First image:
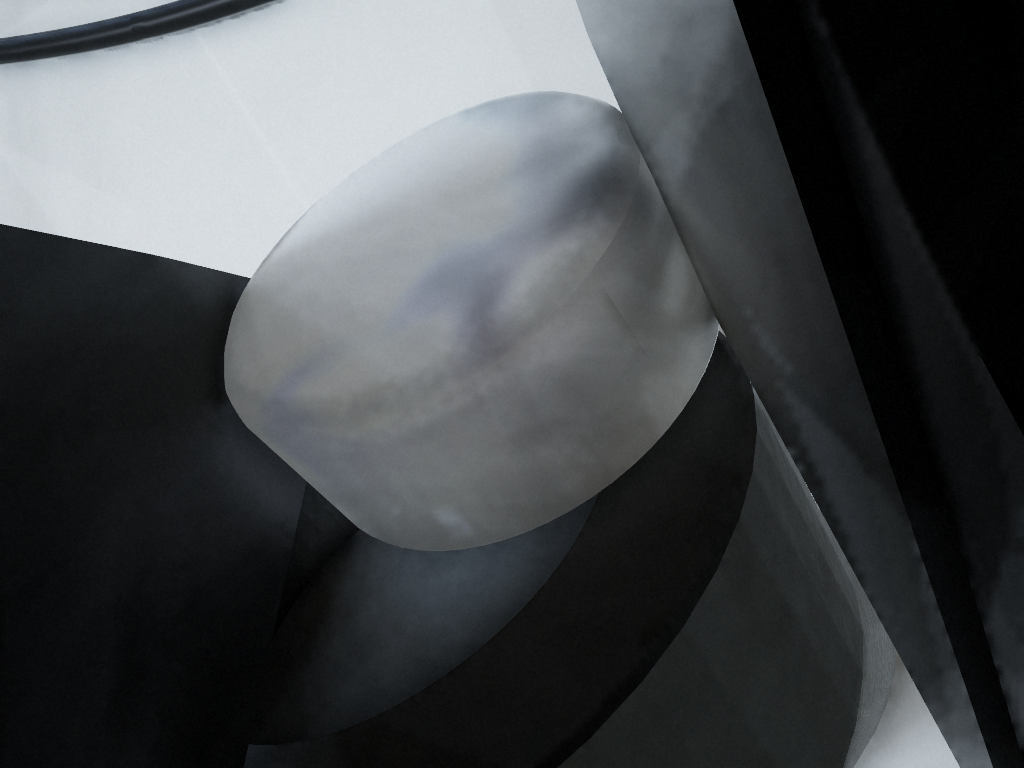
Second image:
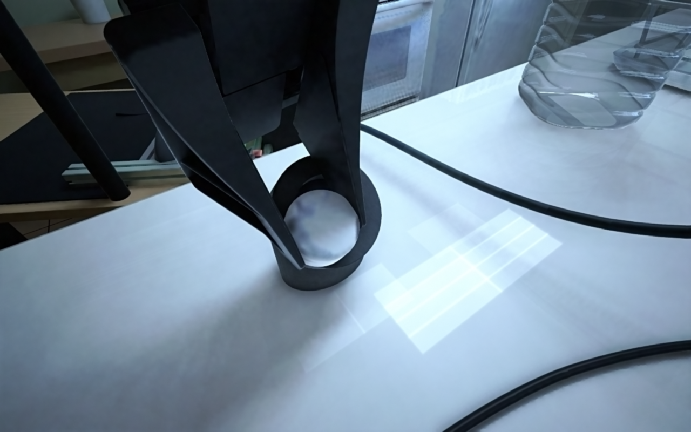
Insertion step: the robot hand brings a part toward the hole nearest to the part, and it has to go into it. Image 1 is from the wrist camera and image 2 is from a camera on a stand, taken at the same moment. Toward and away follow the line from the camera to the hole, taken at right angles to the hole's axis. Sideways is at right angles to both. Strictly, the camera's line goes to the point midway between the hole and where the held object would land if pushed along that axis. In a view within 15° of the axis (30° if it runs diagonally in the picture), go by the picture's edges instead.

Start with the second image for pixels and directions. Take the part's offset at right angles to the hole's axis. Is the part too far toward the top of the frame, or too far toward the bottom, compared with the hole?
Too far toward the bottom
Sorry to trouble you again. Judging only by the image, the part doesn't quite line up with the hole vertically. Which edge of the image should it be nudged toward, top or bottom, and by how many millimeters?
Top, 8.9 mm
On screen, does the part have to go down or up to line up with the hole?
Up
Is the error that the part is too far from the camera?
No
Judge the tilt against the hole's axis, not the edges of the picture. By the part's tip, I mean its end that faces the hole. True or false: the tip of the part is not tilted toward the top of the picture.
True
